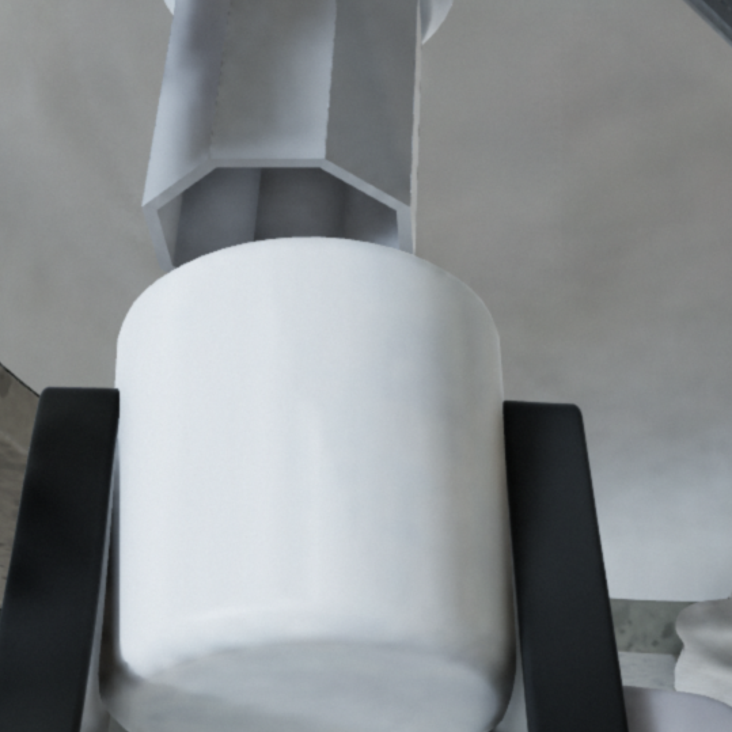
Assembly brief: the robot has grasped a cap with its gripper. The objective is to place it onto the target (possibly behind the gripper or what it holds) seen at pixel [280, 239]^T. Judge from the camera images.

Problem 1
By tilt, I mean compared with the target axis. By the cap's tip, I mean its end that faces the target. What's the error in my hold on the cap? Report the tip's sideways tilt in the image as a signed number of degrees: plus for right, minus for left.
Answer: -3.6°
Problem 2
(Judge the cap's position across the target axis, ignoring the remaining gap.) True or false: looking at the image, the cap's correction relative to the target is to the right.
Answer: False
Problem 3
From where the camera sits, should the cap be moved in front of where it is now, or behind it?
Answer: behind
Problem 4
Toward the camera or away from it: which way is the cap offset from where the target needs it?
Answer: Toward
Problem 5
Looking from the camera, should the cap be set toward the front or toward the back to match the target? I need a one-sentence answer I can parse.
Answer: It should be set toward the back.
